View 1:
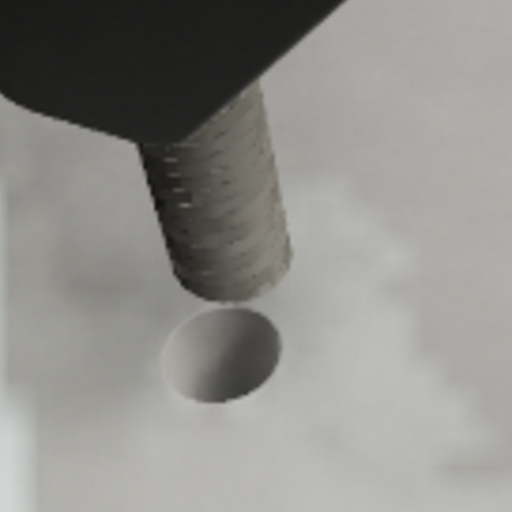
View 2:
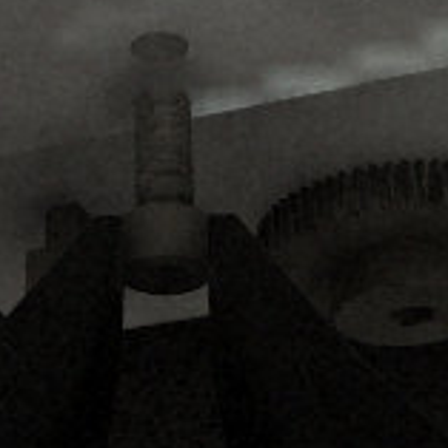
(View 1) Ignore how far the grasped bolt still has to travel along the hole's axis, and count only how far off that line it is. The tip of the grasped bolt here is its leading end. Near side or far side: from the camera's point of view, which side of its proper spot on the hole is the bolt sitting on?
Near side

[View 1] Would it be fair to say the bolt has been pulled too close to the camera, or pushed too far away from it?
pulled

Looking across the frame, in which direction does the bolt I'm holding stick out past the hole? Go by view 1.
To the right.

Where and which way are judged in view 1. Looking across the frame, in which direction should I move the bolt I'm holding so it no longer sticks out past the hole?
To the left.
